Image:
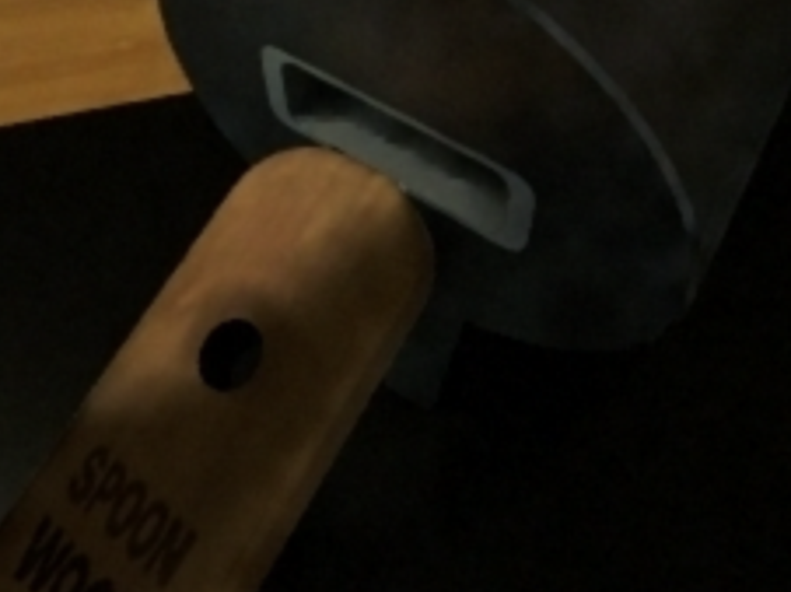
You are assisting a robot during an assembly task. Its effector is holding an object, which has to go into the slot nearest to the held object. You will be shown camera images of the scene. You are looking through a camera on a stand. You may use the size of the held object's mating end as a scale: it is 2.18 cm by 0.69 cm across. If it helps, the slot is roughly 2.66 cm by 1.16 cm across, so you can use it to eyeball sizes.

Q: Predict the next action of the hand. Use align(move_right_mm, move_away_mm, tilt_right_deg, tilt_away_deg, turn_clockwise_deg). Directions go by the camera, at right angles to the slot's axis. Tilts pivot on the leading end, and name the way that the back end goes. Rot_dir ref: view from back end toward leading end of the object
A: align(0.0, 0.0, -4, -11, 12)
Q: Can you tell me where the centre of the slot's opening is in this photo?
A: (389, 146)
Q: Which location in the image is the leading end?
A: (370, 172)
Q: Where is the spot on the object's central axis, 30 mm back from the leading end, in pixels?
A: (182, 460)
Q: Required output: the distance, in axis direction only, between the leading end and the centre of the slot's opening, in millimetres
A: 3.5 mm
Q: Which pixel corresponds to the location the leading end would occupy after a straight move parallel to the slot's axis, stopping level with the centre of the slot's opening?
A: (389, 147)
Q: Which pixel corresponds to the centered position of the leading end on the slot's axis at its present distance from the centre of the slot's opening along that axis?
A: (370, 172)
